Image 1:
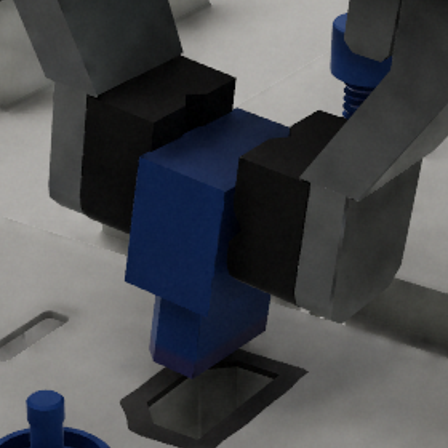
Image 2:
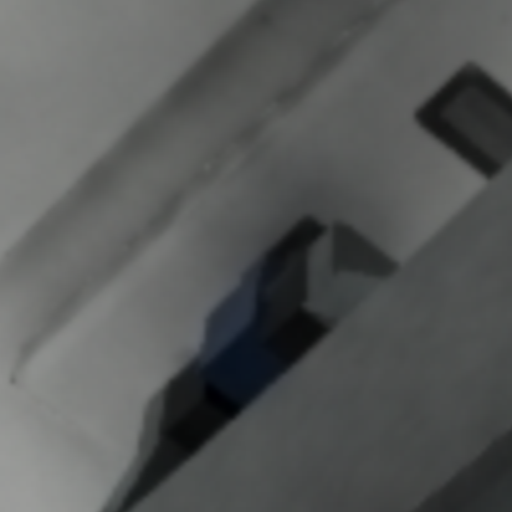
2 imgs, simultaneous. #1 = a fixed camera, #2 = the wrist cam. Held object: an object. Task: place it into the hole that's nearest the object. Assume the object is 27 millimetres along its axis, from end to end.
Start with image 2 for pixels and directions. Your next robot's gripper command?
Tilt the object's tail end 7° to the far side, pivoting on its leading end. Shift the object 6.2 mm right. Then push it straight in.
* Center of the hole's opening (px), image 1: (206, 394)
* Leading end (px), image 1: (203, 342)
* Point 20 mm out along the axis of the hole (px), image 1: (207, 249)
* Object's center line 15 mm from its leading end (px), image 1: (218, 236)
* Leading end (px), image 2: (292, 298)
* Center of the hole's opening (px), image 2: (333, 288)
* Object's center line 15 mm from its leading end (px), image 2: (287, 348)
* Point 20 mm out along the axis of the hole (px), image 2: (328, 367)
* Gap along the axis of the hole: 3.8 mm
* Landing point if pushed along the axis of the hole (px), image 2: (293, 283)
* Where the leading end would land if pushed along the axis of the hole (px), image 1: (203, 369)
